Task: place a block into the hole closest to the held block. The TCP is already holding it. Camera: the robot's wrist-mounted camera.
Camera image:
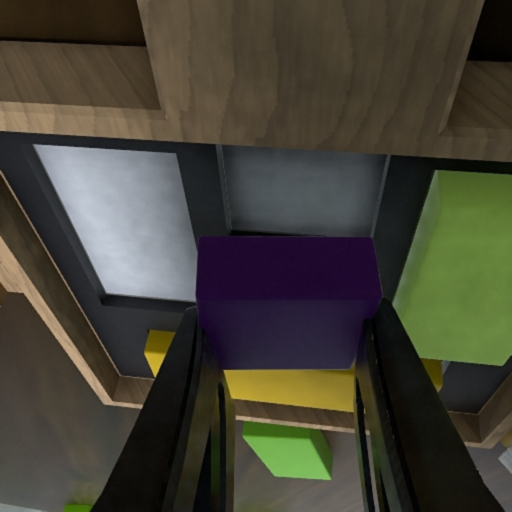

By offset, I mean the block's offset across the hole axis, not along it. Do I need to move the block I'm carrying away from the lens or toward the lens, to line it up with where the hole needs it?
I need to move it toward the lens.

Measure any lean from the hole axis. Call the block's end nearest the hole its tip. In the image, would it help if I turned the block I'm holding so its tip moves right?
Yes

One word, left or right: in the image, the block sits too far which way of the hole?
left

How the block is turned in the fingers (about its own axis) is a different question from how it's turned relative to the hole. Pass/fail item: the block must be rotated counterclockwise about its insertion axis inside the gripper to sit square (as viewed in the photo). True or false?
True

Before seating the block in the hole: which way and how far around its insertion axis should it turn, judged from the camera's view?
counterclockwise 4.1°

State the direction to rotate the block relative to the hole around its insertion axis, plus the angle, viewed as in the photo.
counterclockwise, 4.1°

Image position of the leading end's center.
(280, 280)

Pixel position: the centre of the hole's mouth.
(299, 201)

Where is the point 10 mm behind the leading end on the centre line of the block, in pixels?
(283, 332)

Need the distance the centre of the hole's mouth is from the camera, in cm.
10.5 cm

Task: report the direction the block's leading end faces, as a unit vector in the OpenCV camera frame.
[-0.02, -0.83, 0.56]

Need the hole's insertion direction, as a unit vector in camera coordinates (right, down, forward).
[0.13, -0.81, 0.57]

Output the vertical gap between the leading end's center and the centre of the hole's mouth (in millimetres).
16.7 mm

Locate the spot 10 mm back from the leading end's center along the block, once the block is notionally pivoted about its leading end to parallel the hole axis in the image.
(274, 331)

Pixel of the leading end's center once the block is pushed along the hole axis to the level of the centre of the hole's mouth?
(289, 207)
